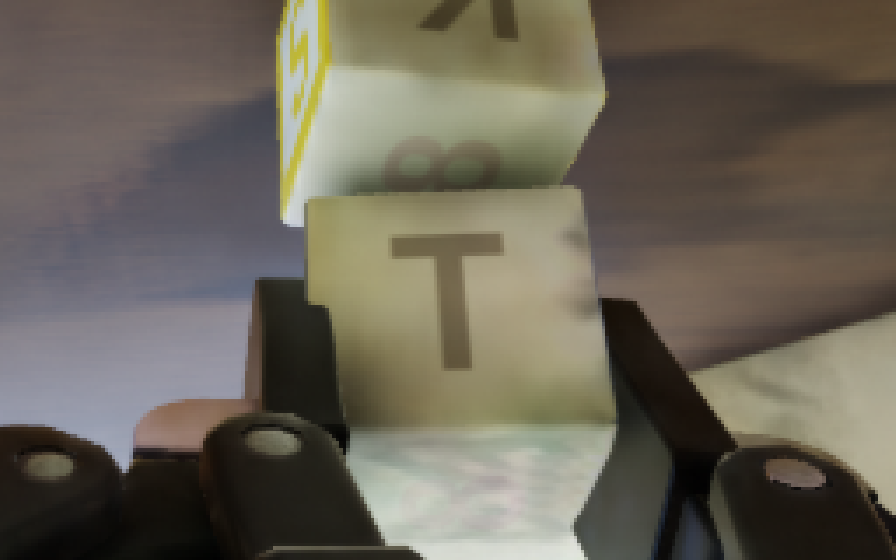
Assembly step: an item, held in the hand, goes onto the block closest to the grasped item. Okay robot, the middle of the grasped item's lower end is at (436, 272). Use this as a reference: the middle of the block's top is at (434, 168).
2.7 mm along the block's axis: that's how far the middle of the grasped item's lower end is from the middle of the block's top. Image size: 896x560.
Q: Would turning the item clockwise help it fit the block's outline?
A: Yes.
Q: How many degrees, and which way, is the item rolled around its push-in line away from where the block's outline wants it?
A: 13° counterclockwise.
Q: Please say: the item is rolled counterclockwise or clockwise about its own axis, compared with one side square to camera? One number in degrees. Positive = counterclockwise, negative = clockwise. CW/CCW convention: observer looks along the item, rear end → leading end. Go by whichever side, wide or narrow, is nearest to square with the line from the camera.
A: -5
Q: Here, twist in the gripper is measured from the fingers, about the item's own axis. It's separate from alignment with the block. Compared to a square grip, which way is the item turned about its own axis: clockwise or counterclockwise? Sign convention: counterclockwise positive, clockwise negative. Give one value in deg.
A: 9
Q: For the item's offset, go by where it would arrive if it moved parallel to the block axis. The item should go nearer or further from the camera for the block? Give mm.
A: Nearer, 16.2 mm.
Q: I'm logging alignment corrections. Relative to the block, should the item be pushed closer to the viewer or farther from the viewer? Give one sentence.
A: It should be pushed closer to the viewer.
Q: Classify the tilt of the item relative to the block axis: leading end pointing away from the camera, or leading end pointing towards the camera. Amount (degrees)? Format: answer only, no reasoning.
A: 4° away
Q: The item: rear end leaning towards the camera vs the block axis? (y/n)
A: Yes
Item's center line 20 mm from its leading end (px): (449, 418)
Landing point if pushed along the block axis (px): (435, 253)
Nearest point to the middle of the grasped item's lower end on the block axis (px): (436, 188)
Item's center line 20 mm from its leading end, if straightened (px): (447, 424)
